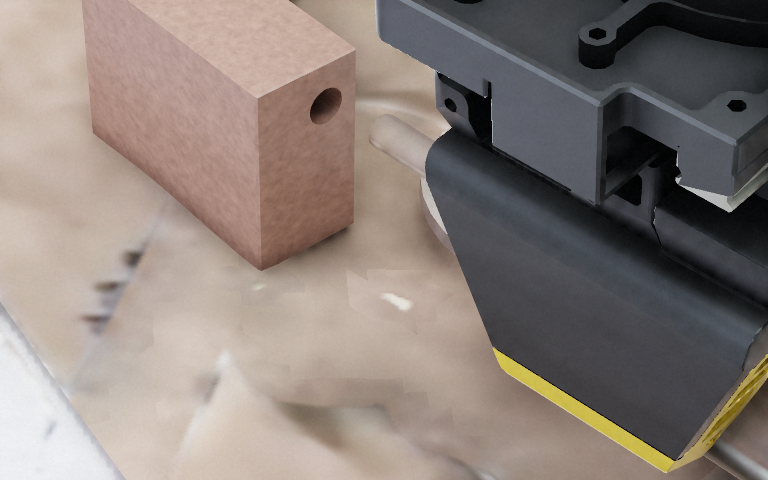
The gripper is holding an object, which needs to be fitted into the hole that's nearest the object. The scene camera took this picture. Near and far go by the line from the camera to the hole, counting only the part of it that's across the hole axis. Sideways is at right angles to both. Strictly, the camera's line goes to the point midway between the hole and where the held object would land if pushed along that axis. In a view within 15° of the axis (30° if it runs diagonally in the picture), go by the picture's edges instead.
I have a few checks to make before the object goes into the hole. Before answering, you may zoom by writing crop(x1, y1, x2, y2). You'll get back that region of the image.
crop(300, 30, 460, 190)
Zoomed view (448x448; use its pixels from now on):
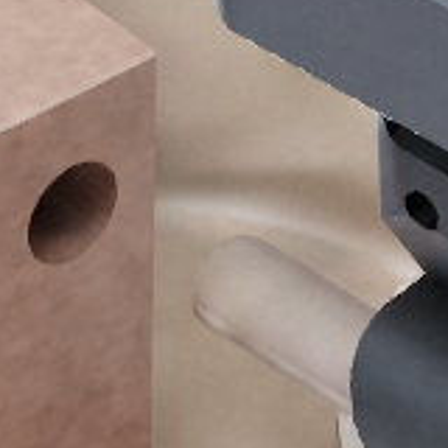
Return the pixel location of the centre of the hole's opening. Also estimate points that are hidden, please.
x=72, y=213
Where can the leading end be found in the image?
x=225, y=277
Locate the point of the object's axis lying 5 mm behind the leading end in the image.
x=280, y=312
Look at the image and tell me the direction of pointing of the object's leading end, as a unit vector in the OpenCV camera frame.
[-0.74, -0.48, 0.47]
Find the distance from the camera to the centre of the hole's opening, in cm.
41.8 cm
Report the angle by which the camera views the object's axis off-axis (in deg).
60 degrees
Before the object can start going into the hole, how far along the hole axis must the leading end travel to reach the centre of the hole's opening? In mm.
7.1 mm
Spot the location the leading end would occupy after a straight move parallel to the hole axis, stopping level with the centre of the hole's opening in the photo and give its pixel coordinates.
x=155, y=226
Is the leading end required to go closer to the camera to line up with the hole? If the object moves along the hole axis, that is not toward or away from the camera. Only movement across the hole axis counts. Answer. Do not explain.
Yes
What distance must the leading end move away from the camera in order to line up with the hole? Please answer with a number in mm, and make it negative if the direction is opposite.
-8.2
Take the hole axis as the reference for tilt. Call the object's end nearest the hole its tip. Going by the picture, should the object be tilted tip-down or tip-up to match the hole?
tip-up
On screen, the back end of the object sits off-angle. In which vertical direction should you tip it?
Down
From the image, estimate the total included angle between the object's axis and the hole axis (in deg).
7 degrees
